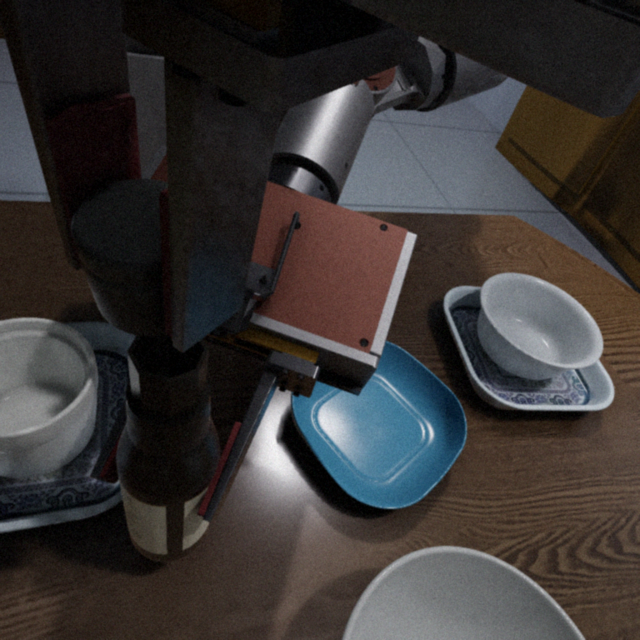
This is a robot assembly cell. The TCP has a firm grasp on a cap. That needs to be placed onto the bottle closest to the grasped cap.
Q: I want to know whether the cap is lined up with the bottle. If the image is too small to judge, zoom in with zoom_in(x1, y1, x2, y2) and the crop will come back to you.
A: zoom_in(0, 120, 320, 440)
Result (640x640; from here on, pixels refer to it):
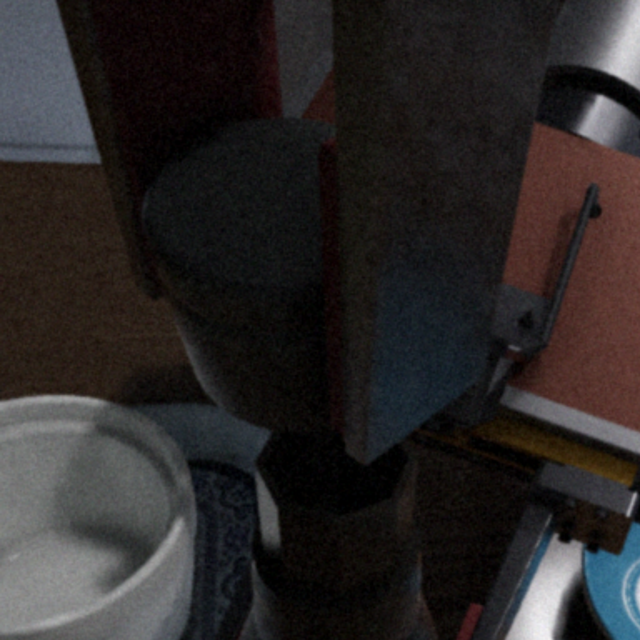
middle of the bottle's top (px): (337, 460)
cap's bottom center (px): (312, 339)
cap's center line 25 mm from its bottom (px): (282, 205)
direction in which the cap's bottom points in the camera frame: [-0.13, 0.58, 0.80]
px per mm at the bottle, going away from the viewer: 4.7
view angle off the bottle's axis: 38°
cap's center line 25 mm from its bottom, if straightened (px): (307, 191)
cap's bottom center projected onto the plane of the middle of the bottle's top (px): (318, 476)
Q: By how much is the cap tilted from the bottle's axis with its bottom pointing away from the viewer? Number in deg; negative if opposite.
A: 6
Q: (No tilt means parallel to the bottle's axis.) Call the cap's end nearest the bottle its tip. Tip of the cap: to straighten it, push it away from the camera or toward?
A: Toward
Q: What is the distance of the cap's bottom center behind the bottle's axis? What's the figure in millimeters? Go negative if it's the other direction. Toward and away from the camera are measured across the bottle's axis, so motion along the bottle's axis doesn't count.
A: -3
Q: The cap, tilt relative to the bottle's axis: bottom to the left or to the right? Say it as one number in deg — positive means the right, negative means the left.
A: 6
